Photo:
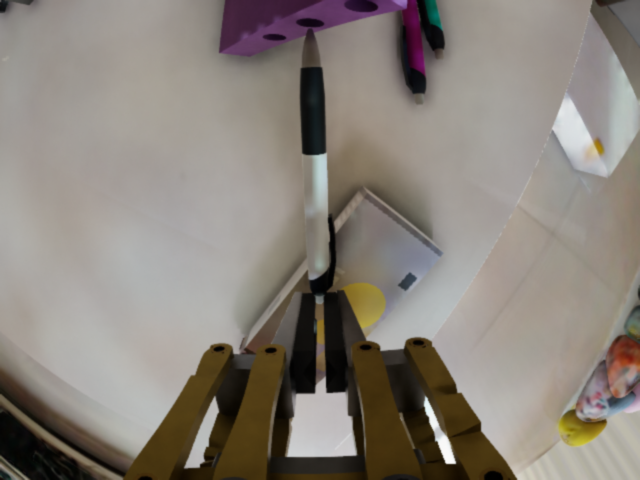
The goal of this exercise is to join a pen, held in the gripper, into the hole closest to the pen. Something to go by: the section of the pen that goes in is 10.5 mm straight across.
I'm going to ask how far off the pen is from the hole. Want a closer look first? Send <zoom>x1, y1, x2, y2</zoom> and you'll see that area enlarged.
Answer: <zoom>260, 0, 400, 140</zoom>
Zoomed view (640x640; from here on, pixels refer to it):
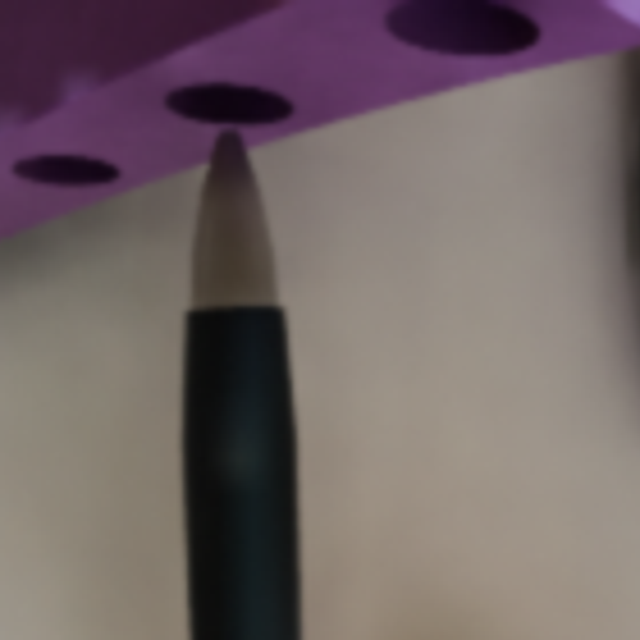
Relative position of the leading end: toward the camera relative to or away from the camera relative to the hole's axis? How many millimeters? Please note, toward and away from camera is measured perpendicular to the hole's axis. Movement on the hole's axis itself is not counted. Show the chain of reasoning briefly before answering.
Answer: Leading end at (228, 130), hole at (228, 105)
Gap along the axis ≈ 3.7 mm
Pushed straight in, it lands at (231, 94)
Its miss has a component of 11.1 px toward the camera
Scale that way ≈ 3.49 px/mm
Offset = 11.1 / 3.49 = 3.2 mm
Final answer: 3.2 mm toward
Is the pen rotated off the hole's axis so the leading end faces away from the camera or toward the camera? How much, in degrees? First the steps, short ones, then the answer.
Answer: If it were straight, the pen would be seen about 71° from end-on
It's seen about 79° from end-on
Its back end leans 79 - 71 = 8° away from the camera, so its leading end points toward the camera
Final answer: 8° toward
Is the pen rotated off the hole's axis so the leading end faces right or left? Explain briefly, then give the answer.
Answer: Leading end at (228, 130)
30 mm back along its center line: (239, 440)
If it were straight, that would be at (202, 438)
The difference has a component of 36.8 px right
At about 11.01 px/mm, that's 36.8 / 11.01 = 3.3 mm
Its back end leans asin(3.3 / 30) = 6° that way, so its leading end points left
Final answer: left
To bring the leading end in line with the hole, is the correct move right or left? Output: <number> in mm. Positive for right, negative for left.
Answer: -0.2
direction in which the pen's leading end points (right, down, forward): [-0.03, -0.88, -0.48]
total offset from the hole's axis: 3.2 mm
